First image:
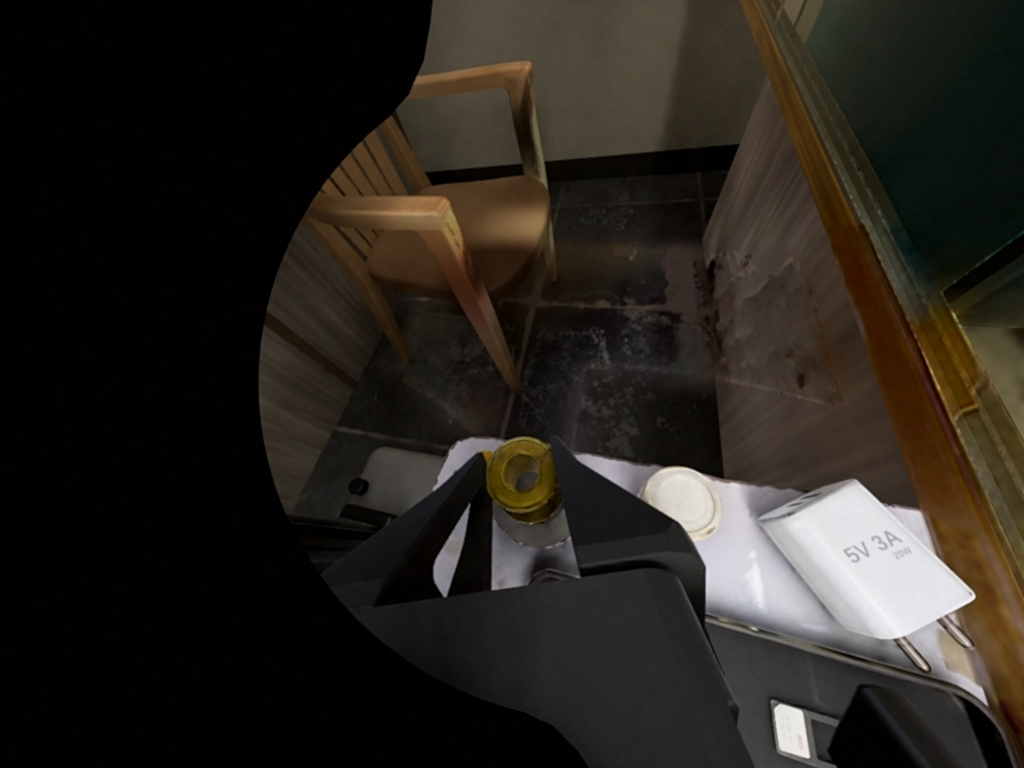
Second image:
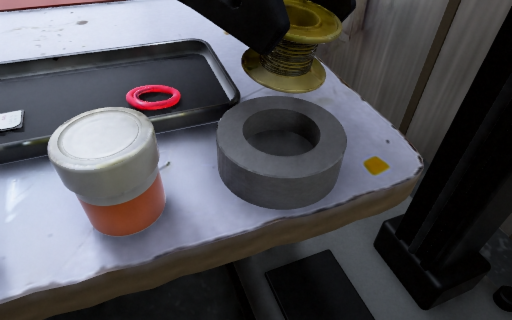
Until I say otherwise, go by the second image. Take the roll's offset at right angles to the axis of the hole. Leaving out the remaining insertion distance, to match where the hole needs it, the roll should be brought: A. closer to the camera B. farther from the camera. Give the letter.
A

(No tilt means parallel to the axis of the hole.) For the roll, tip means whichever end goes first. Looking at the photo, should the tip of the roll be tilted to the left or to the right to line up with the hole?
To the right.

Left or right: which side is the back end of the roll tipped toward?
Right

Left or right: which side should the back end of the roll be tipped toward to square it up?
Left

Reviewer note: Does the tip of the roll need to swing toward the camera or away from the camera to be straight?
The tip needs to swing 3° toward the camera.

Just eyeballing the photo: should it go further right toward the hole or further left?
It should go further right.

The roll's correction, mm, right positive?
2 mm
